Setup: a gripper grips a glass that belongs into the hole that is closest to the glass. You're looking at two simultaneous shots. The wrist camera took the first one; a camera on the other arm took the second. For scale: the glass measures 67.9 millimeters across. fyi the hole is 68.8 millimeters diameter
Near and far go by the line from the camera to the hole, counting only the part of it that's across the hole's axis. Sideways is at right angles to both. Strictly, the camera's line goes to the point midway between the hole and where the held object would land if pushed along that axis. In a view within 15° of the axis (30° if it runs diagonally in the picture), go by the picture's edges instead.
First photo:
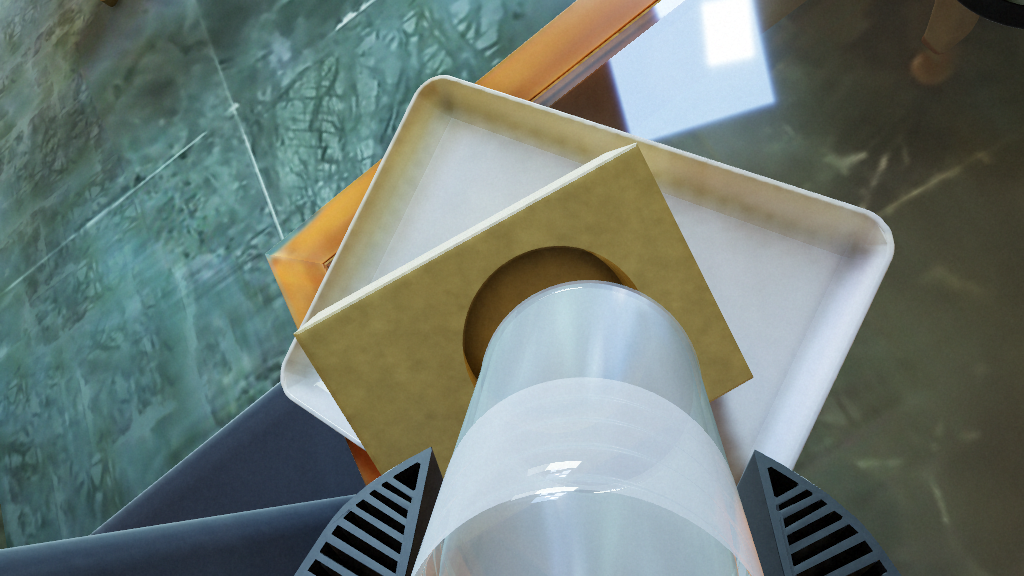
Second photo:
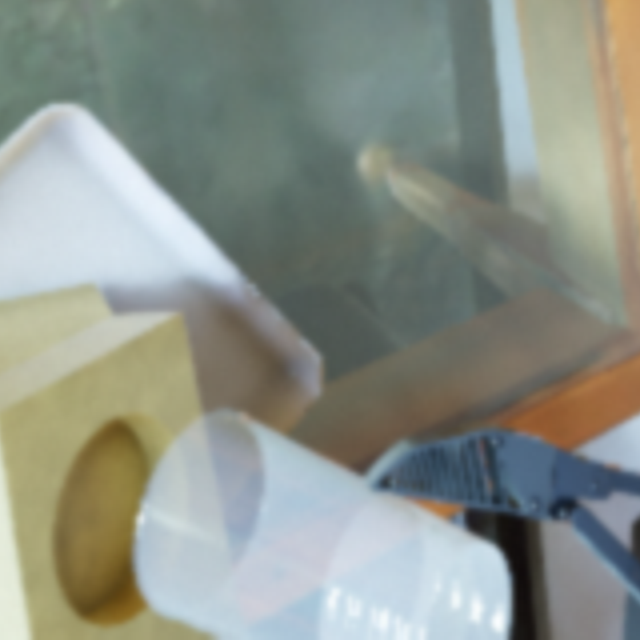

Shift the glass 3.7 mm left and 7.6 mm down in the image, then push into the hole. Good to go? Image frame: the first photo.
Not yet. That move goes the wrong way. Tilt the glass's tail end 13 deg right, pivoting on its leading end. Move the glass 3.7 mm left and 7.6 mm up in the image. Then slide it straight in.
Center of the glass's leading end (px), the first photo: (588, 388)
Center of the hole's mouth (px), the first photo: (558, 341)
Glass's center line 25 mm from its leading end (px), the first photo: (588, 415)
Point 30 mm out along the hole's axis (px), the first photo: (574, 360)
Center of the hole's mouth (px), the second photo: (124, 515)
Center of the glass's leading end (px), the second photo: (203, 509)
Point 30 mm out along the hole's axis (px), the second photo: (178, 519)
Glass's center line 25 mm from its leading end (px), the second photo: (249, 531)
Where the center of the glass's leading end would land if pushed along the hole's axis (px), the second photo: (140, 504)
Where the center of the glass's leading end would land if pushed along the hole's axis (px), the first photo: (567, 361)
